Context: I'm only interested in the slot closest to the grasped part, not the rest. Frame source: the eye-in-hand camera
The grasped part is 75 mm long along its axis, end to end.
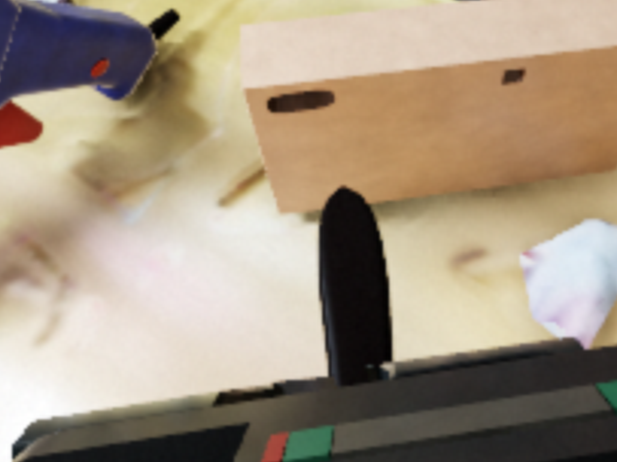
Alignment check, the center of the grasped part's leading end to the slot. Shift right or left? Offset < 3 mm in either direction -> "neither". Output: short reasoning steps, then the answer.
Leading end at (344, 191), slot at (301, 101)
Gap along the axis ≈ 27.8 mm
Pushed straight in, it lands at (334, 102)
Its miss has a component of 32.8 px right
Scale that way ≈ 3.72 px/mm
Offset = 32.8 / 3.72 = 8.8 mm
=> left
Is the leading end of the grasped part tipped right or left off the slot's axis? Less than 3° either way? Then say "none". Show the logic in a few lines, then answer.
Leading end at (344, 191)
30 mm back along its center line: (354, 311)
If it were straight, that would be at (357, 309)
The difference has a component of 3.1 px left
At about 4.55 px/mm, that's 3.1 / 4.55 = 0.7 mm
Its rear end leans asin(0.7 / 30) = 1° that way, so its leading end points right
=> none
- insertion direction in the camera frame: [-0.14, -0.77, 0.62]
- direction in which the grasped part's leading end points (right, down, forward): [-0.12, -0.80, 0.59]
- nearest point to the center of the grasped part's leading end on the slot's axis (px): (307, 191)
